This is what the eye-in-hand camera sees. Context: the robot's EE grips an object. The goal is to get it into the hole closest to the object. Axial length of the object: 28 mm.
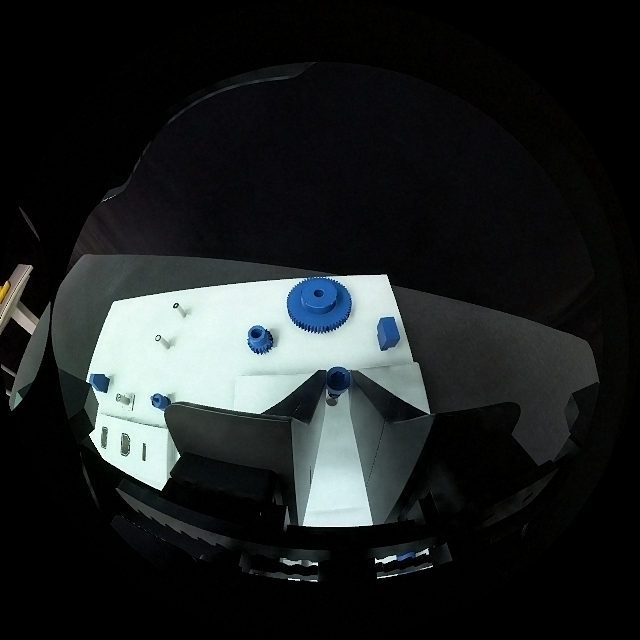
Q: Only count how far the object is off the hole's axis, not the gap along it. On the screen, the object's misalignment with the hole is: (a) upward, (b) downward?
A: (b) downward

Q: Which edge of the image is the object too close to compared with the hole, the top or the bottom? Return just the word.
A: bottom

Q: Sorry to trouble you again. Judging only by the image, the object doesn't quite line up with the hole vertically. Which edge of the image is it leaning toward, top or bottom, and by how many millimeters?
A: Bottom, 1.7 mm
